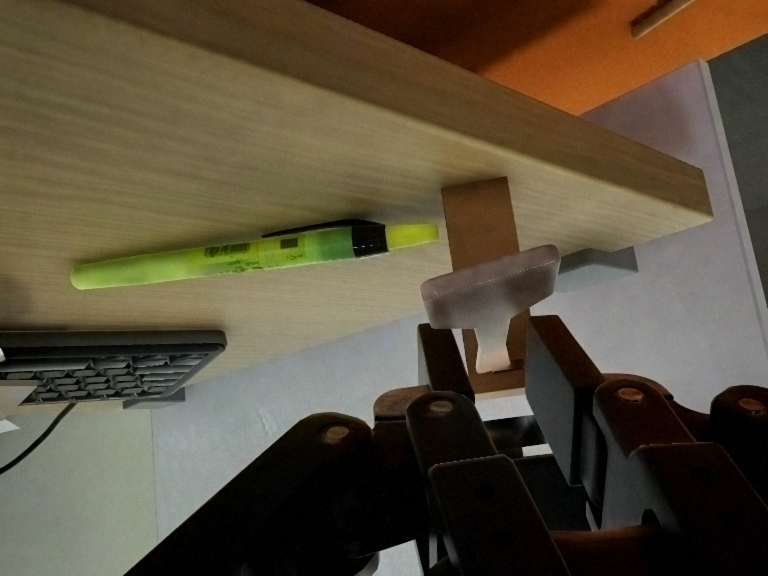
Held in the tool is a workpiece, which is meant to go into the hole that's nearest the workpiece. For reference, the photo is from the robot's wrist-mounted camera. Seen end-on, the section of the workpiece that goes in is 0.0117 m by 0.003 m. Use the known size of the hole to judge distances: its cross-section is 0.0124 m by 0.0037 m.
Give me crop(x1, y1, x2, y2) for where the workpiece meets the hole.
crop(430, 320, 550, 440)
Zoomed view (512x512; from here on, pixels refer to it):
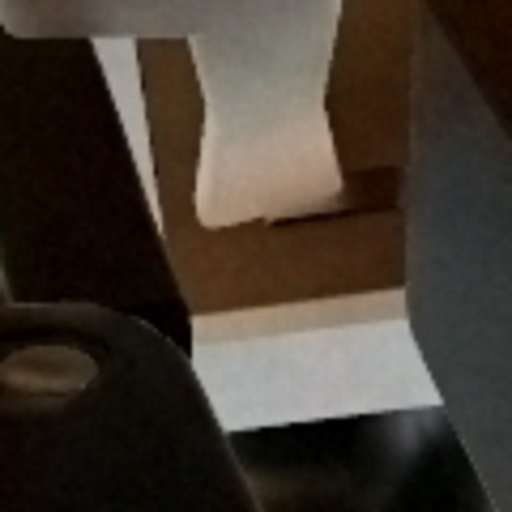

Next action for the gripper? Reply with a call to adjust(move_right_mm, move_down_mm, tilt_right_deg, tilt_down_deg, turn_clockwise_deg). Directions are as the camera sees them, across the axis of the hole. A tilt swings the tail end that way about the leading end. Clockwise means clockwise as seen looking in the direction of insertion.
adjust(5.1, -0.7, -1, 0, 8)

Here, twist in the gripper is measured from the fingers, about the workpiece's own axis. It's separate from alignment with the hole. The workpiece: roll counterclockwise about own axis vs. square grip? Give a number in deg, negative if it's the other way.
11
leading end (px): (268, 196)
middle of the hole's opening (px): (333, 196)
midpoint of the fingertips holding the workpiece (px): (245, 153)
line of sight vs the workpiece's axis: 6°
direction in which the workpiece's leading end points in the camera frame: [0.15, 0.20, 0.97]

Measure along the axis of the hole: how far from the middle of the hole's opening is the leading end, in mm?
Unclear from nearly end-on: roughly 0 to 15 mm. A side view would help.
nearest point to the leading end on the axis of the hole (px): (332, 185)
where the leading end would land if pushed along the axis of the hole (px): (271, 206)
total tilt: 1°
